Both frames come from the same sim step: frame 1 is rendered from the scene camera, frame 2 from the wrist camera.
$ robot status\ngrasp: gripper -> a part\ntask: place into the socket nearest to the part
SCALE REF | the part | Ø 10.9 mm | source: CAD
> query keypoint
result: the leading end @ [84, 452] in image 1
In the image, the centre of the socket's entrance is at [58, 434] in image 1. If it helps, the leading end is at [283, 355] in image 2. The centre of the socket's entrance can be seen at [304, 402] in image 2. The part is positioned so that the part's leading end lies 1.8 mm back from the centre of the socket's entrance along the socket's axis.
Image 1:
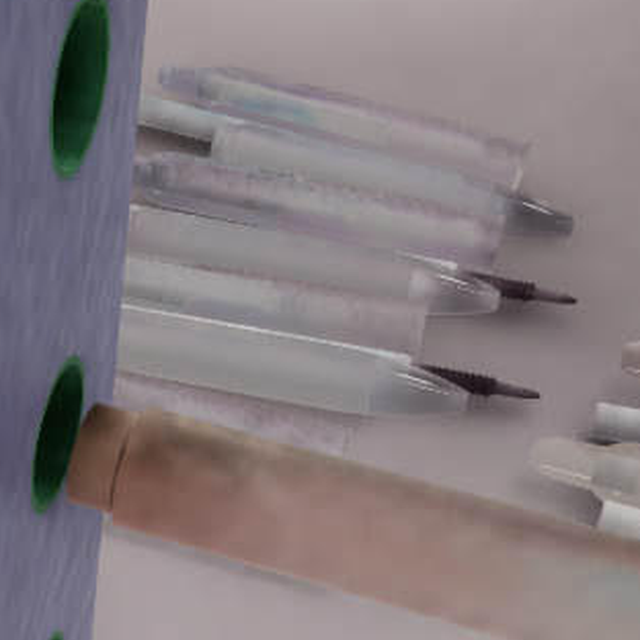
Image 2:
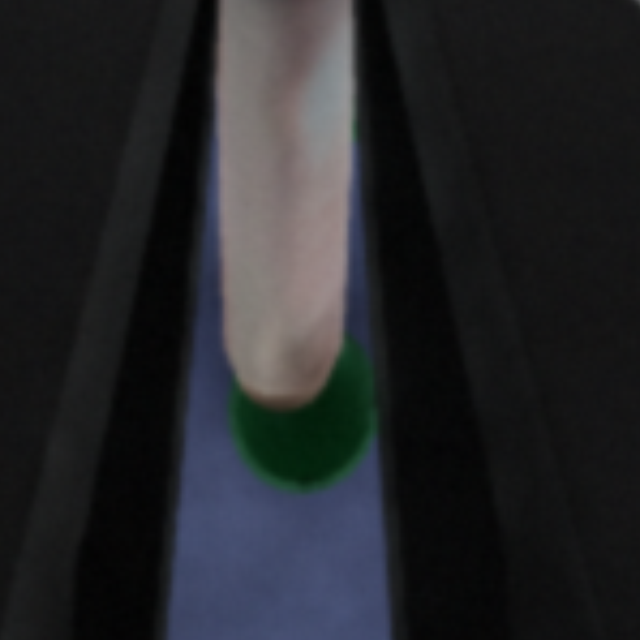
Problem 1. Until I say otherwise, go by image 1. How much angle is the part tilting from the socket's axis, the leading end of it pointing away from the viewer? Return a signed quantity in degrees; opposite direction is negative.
0

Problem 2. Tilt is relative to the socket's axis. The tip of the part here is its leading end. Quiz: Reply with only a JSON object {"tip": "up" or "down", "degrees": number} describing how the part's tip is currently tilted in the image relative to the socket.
{"tip": "up", "degrees": 2}

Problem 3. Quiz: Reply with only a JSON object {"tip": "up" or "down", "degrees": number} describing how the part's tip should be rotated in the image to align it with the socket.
{"tip": "down", "degrees": 2}

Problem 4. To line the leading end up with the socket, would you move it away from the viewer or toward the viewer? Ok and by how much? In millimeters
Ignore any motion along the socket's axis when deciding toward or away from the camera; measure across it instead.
toward, 4 mm

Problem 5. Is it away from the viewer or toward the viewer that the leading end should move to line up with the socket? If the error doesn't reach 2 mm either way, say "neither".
toward
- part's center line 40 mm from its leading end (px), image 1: [543, 581]
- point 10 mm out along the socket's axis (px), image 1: [170, 461]
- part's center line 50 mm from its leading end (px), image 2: [286, 13]
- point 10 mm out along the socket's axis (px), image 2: [302, 348]
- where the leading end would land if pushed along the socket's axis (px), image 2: [283, 364]
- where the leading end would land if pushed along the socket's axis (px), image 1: [65, 448]
